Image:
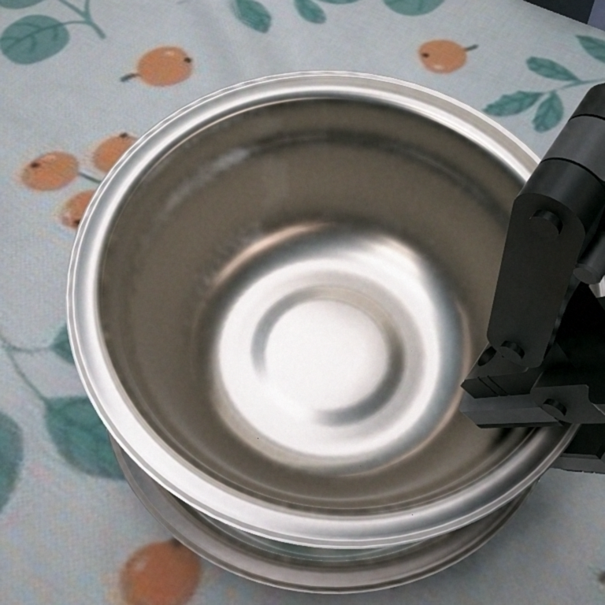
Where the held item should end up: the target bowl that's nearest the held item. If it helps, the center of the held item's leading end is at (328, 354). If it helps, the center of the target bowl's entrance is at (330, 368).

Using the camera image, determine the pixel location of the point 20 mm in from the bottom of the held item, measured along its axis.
(333, 322)

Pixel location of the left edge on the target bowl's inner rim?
(128, 357)

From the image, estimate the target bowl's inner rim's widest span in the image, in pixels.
407

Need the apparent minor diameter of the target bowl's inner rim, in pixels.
354

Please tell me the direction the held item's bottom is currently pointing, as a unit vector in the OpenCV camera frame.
[-0.05, 0.47, 0.88]

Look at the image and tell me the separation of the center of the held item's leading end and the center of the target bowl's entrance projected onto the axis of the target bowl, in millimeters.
8.0

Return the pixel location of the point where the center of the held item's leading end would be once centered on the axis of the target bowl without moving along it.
(331, 354)

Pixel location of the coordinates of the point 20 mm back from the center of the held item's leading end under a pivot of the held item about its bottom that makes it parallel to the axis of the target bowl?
(329, 315)

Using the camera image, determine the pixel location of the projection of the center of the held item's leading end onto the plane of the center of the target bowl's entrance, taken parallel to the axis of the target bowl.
(327, 368)

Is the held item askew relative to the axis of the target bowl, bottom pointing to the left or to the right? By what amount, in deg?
2.7° left

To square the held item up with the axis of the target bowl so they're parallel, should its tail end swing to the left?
Yes

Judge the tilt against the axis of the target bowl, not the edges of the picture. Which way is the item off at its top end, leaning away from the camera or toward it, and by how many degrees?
Toward the camera, 5.8°
